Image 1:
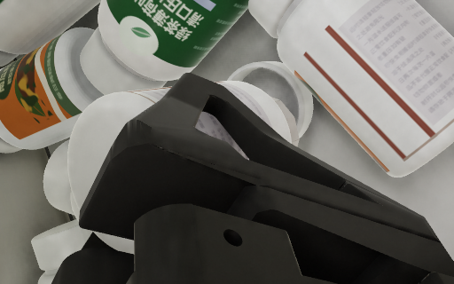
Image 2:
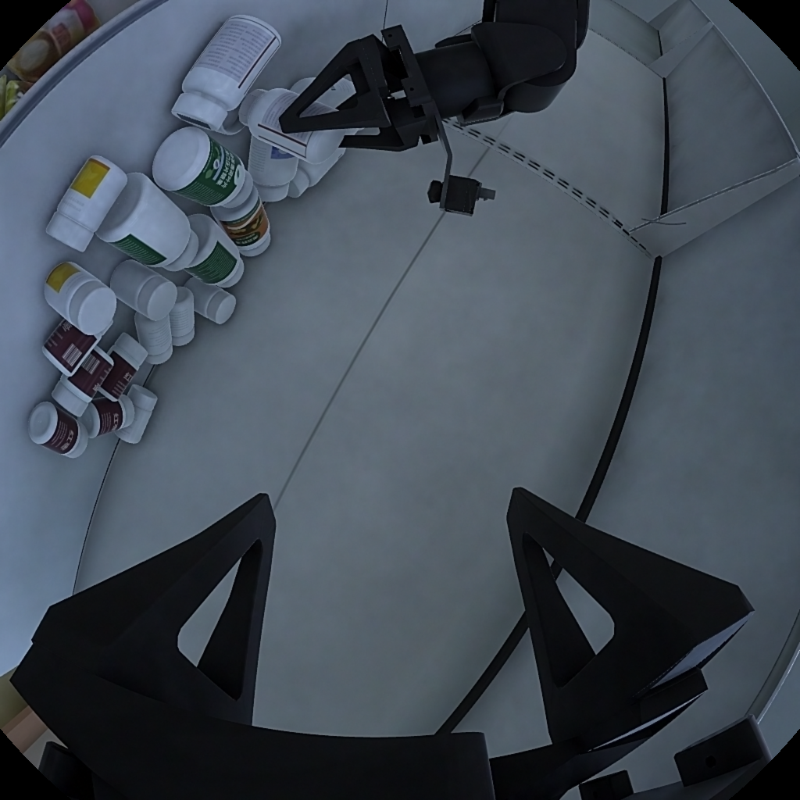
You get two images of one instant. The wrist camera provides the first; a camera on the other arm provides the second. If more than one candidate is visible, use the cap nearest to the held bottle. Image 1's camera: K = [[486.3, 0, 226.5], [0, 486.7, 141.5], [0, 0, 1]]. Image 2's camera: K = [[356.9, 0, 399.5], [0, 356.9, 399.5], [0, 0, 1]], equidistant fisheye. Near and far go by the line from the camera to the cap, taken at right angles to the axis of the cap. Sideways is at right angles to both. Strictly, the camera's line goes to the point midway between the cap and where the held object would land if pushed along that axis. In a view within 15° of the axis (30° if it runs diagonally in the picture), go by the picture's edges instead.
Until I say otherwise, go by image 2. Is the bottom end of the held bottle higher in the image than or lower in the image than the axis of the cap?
higher

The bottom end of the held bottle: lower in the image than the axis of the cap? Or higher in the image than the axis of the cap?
higher

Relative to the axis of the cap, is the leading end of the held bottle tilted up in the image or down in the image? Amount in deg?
5.6° up

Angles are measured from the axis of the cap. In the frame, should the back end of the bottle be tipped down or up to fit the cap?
up
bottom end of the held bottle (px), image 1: (261, 135)
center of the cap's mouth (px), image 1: (258, 109)
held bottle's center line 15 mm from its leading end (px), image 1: (242, 140)
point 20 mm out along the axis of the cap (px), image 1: (237, 116)
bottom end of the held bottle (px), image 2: (253, 106)
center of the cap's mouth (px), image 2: (237, 113)
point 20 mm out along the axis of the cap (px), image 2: (255, 118)
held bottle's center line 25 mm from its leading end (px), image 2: (275, 115)
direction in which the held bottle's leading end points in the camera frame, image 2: [-0.83, -0.54, -0.13]
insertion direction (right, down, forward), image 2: [-0.87, -0.48, -0.06]
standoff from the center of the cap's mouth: 9.3 mm
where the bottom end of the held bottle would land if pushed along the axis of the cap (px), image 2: (245, 105)
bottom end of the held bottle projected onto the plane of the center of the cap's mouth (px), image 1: (270, 131)
